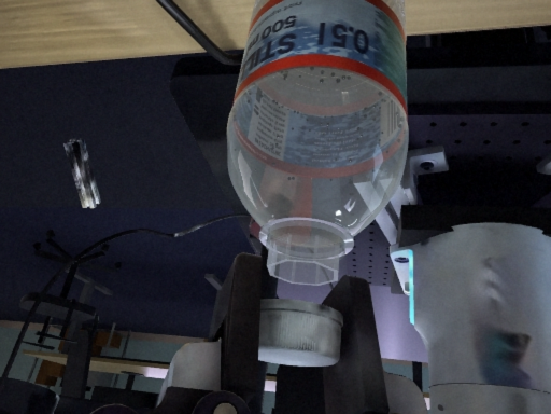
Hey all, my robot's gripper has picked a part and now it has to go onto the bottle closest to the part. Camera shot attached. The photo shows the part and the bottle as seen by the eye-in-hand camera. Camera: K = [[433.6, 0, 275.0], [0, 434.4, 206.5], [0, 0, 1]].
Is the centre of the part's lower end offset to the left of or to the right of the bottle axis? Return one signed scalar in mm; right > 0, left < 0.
-1.9
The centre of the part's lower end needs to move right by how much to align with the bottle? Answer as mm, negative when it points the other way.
1.9
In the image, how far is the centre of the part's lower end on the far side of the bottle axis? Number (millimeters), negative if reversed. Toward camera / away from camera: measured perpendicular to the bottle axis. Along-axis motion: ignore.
-6.2
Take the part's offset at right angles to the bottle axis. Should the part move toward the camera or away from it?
away
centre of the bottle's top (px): (302, 273)
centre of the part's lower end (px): (292, 313)
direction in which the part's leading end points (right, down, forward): [0.10, -0.88, 0.47]
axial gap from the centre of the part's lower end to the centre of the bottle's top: 14.4 mm
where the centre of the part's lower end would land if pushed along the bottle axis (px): (297, 265)
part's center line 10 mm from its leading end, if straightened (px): (288, 349)
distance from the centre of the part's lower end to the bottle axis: 6.4 mm
